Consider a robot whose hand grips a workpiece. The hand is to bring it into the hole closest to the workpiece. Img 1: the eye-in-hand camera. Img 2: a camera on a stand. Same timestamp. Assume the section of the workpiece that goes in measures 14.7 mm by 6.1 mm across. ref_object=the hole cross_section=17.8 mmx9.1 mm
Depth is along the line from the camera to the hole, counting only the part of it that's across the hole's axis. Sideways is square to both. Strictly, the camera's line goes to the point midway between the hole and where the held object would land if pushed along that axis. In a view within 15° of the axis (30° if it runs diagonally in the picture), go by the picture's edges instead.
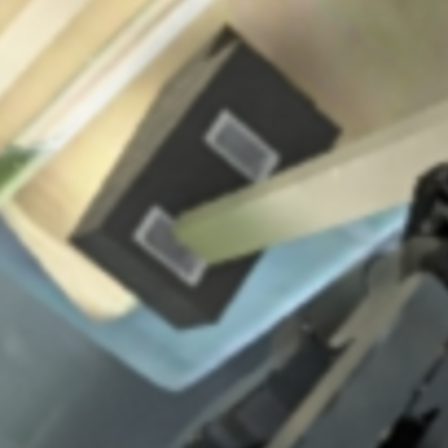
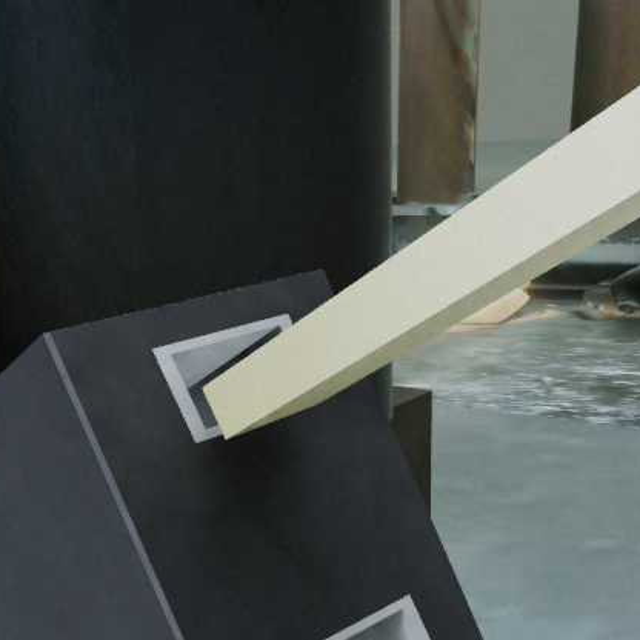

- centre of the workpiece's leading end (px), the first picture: (193, 240)
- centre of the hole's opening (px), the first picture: (173, 245)
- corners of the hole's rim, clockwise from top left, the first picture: (158, 213), (206, 253), (189, 278), (140, 238)
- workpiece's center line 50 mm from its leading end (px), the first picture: (273, 211)
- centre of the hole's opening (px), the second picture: (244, 375)
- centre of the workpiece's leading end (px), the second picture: (259, 397)
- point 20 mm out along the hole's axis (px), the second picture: (359, 298)
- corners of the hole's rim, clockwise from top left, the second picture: (170, 354), (281, 324), (311, 394), (203, 430)
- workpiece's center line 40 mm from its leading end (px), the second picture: (549, 214)
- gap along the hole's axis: 4 mm
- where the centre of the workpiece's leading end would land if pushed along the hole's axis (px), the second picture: (239, 410)
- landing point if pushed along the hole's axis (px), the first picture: (188, 242)

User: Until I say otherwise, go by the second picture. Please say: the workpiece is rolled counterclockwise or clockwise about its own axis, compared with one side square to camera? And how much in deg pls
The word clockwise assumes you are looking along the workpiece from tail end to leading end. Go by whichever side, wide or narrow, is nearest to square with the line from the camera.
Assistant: clockwise, 9.1°

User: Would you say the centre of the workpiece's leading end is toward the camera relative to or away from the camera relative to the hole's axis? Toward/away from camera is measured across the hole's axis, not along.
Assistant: toward

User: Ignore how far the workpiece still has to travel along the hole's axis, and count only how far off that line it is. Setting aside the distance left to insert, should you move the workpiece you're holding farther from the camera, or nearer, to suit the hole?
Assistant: Farther

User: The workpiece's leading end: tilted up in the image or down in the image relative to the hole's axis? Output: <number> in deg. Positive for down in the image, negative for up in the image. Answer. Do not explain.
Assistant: 0.2

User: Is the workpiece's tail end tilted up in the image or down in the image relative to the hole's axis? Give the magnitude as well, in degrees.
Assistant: up, 0.2°

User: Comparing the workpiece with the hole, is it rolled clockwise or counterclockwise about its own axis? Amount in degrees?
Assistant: counterclockwise, 1.5°
